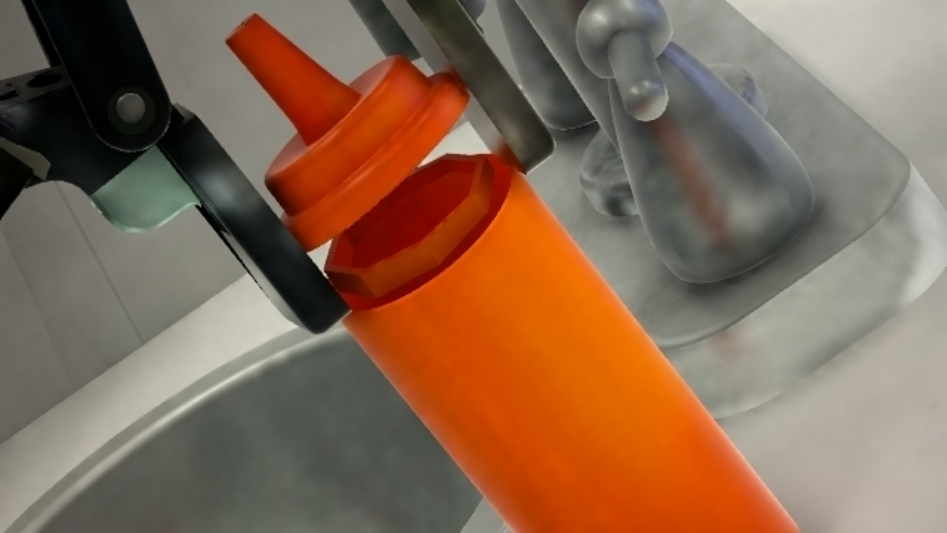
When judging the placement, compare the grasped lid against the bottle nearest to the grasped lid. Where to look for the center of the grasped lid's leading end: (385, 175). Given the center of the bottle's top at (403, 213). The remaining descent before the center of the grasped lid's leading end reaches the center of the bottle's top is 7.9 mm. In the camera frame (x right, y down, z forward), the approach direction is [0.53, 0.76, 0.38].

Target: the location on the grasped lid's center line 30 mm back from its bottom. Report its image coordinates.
(251, 22)
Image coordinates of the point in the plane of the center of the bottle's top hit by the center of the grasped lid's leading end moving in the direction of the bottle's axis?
(413, 216)
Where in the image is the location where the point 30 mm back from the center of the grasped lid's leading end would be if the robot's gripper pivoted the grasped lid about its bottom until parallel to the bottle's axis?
(272, 16)
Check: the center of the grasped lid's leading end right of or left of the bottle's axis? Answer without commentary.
Right
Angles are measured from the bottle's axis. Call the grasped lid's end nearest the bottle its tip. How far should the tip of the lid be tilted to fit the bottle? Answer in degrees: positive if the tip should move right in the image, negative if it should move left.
-6.0°
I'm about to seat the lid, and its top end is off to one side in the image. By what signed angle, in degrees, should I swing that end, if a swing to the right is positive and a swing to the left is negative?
6.0°
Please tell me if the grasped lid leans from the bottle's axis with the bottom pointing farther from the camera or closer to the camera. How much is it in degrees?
Closer, 11.4 degrees
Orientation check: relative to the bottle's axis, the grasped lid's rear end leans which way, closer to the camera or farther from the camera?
Farther
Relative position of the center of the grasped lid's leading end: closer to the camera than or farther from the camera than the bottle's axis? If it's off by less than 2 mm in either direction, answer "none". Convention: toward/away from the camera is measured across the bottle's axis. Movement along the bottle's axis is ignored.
Closer
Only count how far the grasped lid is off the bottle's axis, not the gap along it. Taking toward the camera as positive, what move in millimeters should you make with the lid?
-3.6 mm
